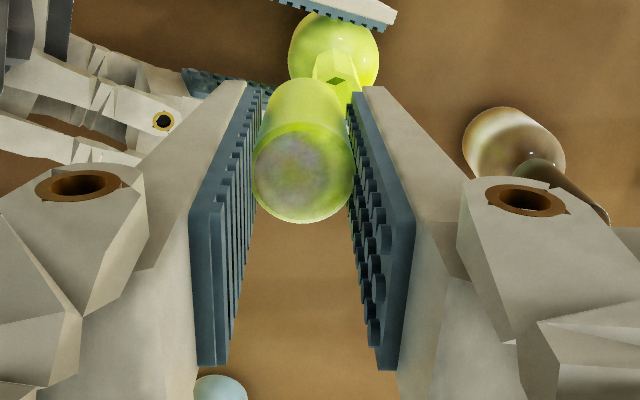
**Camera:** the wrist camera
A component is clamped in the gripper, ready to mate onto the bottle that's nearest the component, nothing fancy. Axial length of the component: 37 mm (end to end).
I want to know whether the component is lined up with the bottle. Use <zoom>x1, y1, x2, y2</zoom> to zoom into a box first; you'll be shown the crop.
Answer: <zoom>210, 10, 420, 220</zoom>
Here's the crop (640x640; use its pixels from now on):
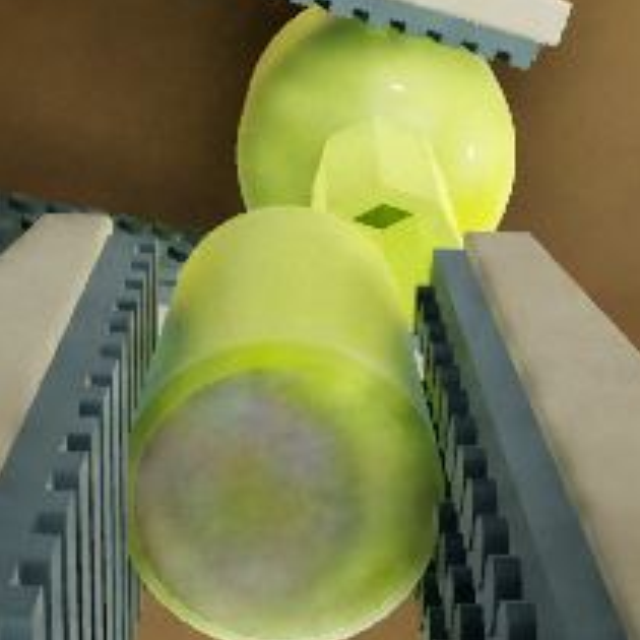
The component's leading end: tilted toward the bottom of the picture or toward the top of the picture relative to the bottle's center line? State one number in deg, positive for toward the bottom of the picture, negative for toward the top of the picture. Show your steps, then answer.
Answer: Leading end at (287,318)
30 mm back along its center line: (282,463)
If it were straight, that would be at (274,470)
The difference has a component of 6.5 px toward the top of the picture
At about 16.81 px/mm, that's 6.5 / 16.81 = 0.4 mm
Its rear end leans asin(0.4 / 30) = 1° that way, so its leading end points toward the bottom of the picture
Answer: 1
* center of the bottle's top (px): (387,263)
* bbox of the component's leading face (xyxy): [172, 203, 402, 427]
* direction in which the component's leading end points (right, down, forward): [-0.02, -0.42, 0.91]
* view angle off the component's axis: 15°
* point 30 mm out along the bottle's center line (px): (402,379)
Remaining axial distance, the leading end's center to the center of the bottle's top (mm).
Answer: Can't tell exactly from nearly end-on: about 14 to 28 mm. A side view would settle it.
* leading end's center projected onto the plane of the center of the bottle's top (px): (291,260)
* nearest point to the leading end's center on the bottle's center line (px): (394,321)
